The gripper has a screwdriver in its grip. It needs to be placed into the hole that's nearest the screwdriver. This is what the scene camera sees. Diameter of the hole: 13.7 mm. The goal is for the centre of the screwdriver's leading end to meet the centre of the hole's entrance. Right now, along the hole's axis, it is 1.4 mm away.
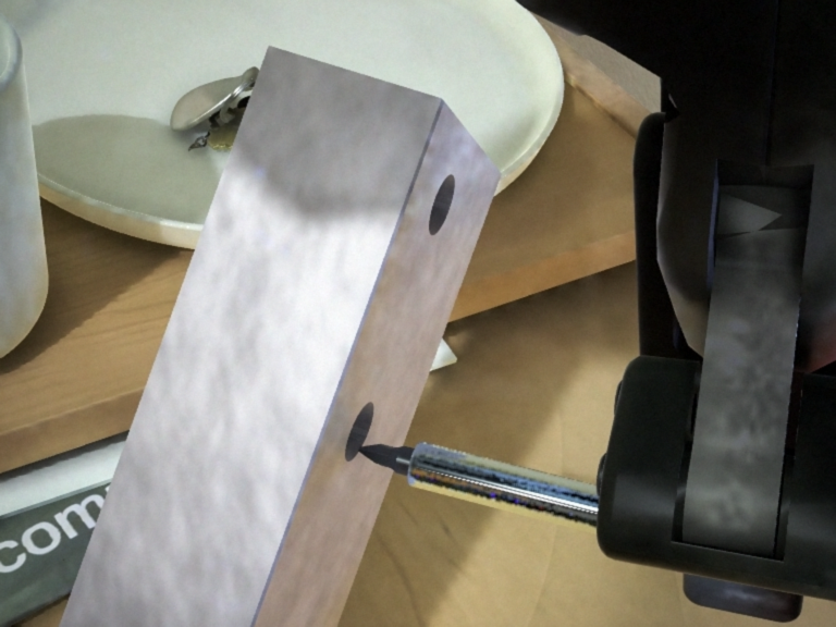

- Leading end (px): (359, 449)
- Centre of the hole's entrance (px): (359, 431)
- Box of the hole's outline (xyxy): [345, 401, 373, 461]
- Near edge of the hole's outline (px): (351, 428)
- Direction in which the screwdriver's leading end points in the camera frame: [-0.94, -0.20, 0.28]
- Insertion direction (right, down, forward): [-0.91, -0.33, 0.26]
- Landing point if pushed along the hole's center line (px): (353, 446)
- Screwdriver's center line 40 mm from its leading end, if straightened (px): (534, 521)
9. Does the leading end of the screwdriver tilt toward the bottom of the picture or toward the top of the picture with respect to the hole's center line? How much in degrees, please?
Down, 7.6°
